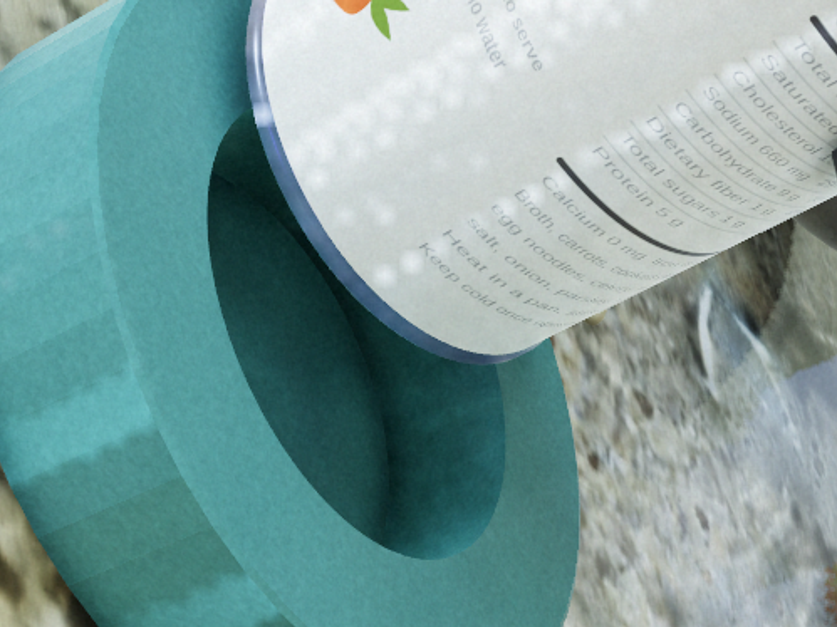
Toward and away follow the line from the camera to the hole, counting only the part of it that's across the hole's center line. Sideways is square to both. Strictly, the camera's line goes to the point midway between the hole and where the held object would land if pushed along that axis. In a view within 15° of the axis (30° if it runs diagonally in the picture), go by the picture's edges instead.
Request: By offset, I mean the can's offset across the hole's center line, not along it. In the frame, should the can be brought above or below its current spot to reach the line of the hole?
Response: Below

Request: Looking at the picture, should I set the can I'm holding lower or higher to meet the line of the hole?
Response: lower

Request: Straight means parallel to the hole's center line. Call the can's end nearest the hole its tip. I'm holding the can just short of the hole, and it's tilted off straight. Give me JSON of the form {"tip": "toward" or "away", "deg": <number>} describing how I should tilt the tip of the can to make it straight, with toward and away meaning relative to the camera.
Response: {"tip": "toward", "deg": 7}

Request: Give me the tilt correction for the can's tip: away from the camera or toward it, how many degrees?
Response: Toward the camera, 7°

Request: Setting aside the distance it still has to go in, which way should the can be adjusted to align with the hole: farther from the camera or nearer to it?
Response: Nearer

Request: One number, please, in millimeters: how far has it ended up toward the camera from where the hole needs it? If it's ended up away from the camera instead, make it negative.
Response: -21.9 mm

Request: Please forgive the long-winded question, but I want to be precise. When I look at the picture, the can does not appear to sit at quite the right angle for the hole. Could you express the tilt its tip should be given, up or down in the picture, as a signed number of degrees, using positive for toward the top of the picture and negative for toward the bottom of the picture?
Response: +3°
